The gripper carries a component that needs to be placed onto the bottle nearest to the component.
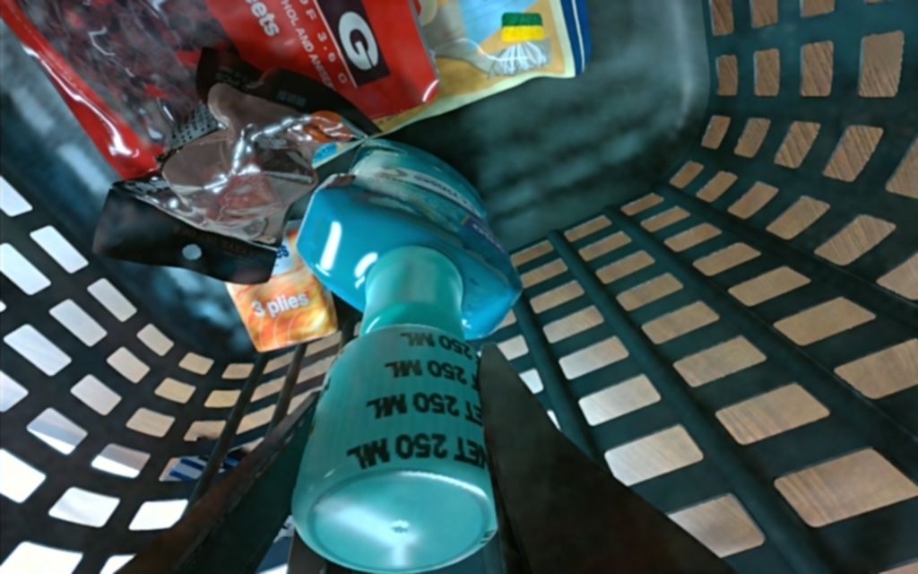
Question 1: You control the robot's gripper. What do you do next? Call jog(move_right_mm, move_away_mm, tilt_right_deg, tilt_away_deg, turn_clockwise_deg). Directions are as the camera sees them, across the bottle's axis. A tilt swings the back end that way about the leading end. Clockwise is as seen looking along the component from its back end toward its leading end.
jog(0.2, -2.6, 1, -2, 0)
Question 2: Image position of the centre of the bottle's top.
(412, 352)
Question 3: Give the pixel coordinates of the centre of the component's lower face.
(409, 386)
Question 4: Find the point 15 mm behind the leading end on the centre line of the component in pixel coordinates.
(405, 447)
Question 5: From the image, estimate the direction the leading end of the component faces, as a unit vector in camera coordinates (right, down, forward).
[-0.06, -0.49, 0.87]
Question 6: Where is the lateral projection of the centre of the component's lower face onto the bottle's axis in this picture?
(411, 376)
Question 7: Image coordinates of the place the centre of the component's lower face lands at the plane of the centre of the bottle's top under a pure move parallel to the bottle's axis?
(410, 361)
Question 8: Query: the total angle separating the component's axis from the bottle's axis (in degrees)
2
